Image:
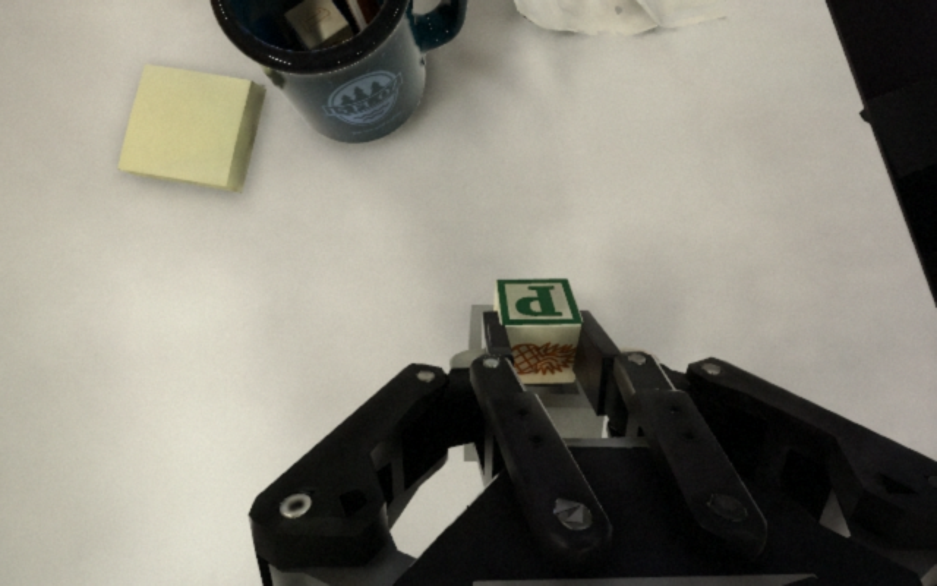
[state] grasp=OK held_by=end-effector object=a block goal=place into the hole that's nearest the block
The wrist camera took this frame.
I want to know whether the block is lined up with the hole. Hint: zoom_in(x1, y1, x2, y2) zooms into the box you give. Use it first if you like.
zoom_in(470, 260, 630, 420)
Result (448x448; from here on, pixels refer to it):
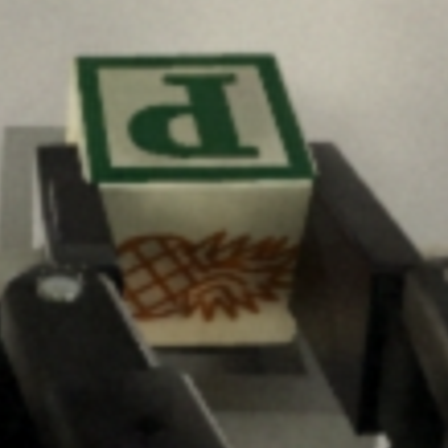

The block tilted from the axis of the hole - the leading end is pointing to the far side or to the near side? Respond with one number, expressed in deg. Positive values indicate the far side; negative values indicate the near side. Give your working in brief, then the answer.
If it were straight, the block would be seen about 61° from end-on
It's seen about 47° from end-on
Its rear end leans 61 - 47 = 14° to the near side, so its leading end points to the far side
=> +14

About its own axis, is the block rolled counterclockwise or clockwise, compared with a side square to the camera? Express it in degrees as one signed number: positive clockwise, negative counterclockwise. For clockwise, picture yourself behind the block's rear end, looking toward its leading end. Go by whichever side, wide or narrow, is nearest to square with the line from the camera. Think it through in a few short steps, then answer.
Across its leading end, its midline runs from (70, 275) to (271, 272)
Square to the camera, that would run from (71, 261) to (273, 286)
So it's rolled about 12° counterclockwise
=> -12

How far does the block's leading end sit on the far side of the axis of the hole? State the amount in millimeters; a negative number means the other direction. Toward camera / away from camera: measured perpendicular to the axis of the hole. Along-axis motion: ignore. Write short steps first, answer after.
Leading end at (171, 273), hole at (173, 311)
Gap along the axis ≈ 7.2 mm
Pushed straight in, it lands at (168, 316)
Its miss has a component of 5.7 px to the near side
Scale that way ≈ 3.4 px/mm
Offset = 5.7 / 3.4 = 1.7 mm
=> -1.7

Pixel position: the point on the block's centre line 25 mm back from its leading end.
(185, 139)

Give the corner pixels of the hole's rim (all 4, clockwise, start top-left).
(59, 256), (267, 260), (308, 376), (63, 371)

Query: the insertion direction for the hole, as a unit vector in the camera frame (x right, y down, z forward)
[0.00, 0.94, 0.35]

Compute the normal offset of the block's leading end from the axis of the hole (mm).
1.8 mm
